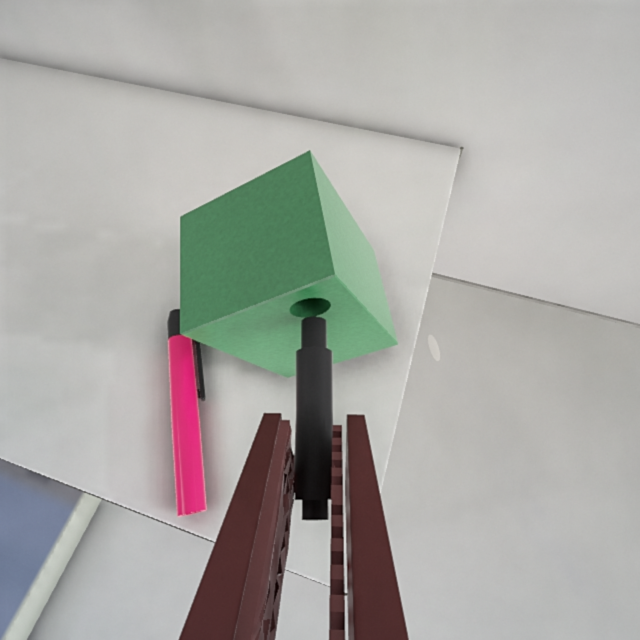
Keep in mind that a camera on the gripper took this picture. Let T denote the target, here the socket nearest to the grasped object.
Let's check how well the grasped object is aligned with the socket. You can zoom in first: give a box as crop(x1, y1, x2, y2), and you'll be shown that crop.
crop(230, 250, 450, 470)
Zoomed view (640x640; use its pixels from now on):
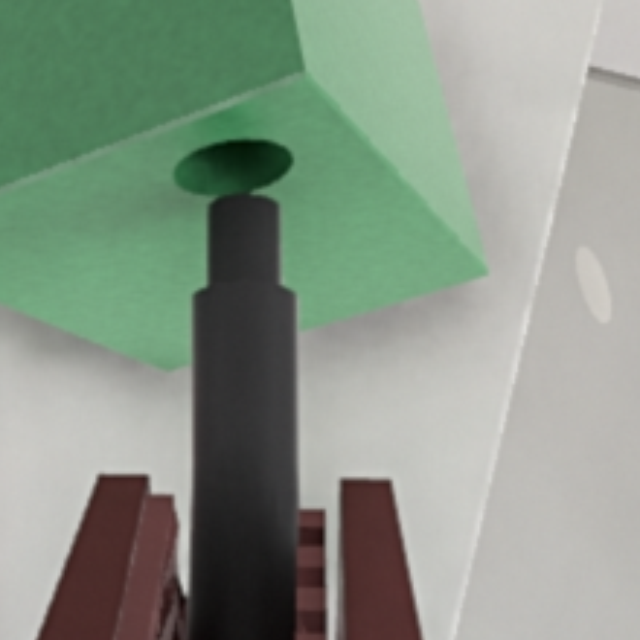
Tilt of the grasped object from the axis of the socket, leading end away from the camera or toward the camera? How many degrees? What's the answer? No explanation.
1 degree toward
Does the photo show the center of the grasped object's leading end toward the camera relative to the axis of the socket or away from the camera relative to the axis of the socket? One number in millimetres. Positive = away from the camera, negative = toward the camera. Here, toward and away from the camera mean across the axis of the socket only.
2.3
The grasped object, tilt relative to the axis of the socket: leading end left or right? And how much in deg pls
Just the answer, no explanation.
8 degrees right
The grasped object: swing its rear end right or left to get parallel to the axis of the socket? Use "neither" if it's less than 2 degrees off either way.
Right
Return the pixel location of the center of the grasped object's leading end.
[243, 208]
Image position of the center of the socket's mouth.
[233, 168]
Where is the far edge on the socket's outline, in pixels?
[237, 195]
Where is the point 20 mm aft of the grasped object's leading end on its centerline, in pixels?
[245, 420]
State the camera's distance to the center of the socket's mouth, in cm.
10.5 cm
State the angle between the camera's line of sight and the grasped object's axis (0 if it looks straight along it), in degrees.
66
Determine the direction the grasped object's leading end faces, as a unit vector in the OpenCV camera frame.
[-0.01, -0.91, 0.41]
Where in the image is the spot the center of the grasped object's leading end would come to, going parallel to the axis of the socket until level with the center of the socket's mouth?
[239, 179]
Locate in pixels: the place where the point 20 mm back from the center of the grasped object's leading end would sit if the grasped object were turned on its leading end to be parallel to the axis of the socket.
[277, 416]
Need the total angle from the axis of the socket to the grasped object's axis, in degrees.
8
